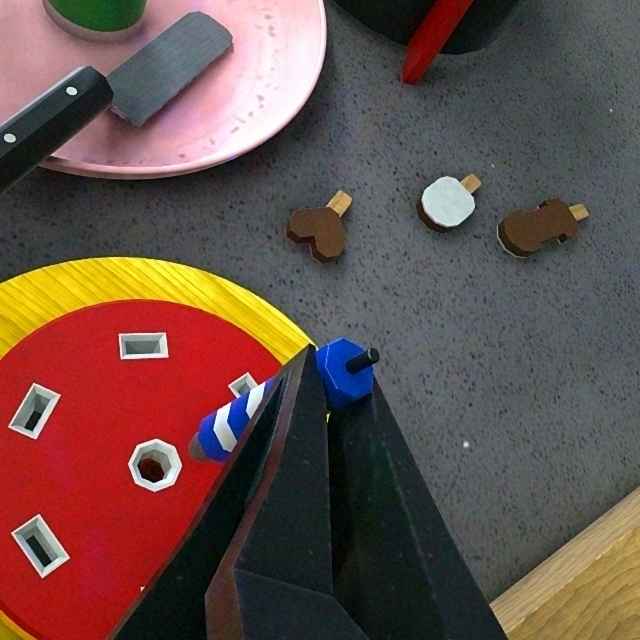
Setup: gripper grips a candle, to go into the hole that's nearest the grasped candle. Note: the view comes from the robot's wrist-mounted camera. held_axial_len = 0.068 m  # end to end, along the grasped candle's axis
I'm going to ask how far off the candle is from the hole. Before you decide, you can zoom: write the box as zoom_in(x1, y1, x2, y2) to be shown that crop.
zoom_in(100, 370, 270, 540)
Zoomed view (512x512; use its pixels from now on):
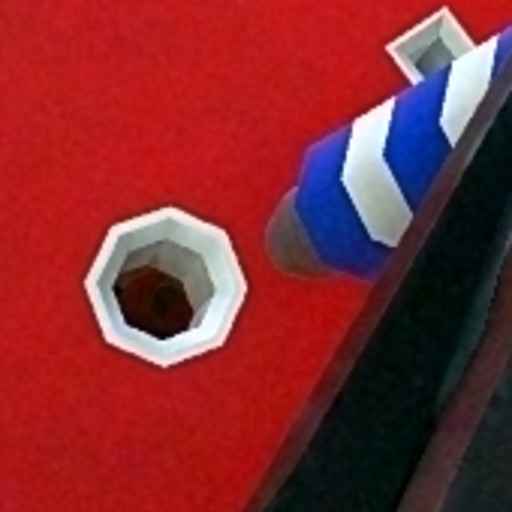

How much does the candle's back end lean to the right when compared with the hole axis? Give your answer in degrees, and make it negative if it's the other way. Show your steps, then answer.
Lower end at (294,243)
20 mm back along its center line: (421,174)
If it were straight, that would be at (354,178)
The difference has a component of 68.7 px to the right
At about 12.83 px/mm, that's 68.7 / 12.83 = 5.4 mm
Its back end leans asin(5.4 / 20) = 16° that way, so its lower end points to the left
=> 16

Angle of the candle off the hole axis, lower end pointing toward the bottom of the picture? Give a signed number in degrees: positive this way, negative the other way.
3

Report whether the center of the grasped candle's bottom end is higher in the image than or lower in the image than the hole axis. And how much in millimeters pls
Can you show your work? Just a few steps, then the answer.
Lower end at (294,243), hole at (167,285)
Gap along the axis ≈ 29.5 mm
Pushed straight in, it lands at (222,320)
Its miss has a component of 29.9 px toward the bottom of the picture
Scale that way ≈ 10.62 px/mm
Offset = 29.9 / 10.62 = 2.8 mm
=> Lower, 2.8 mm
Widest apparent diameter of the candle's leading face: 79 px
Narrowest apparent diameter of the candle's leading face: 67 px
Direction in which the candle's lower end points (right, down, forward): [-0.60, 0.39, 0.70]
